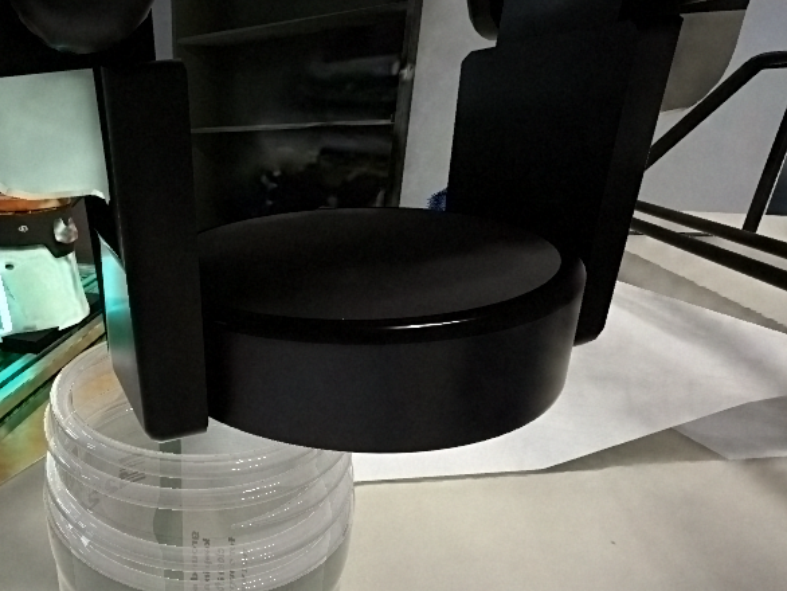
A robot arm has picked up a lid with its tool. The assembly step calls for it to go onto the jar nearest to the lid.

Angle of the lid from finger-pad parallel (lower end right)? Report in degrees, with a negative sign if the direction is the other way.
2
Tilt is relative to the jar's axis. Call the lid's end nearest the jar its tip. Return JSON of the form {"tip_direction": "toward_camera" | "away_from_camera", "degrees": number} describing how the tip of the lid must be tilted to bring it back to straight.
{"tip_direction": "toward_camera", "degrees": 3}
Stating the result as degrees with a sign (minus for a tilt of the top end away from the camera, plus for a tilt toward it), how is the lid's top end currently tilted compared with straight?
+3°
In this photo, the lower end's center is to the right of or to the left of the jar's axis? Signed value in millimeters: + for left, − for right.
-19.6
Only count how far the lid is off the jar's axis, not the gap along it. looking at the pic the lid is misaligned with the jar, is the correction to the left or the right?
to the left
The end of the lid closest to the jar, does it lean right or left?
It leans right.
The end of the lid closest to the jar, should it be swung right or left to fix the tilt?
It should be swung left.
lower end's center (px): [334, 339]
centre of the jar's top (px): [193, 376]
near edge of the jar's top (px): [166, 465]
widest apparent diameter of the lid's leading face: 409 px
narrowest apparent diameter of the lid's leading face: 175 px
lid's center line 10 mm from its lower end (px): [336, 270]
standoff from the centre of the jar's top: 6.6 mm
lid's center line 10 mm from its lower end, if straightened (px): [341, 269]
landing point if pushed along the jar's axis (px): [330, 381]
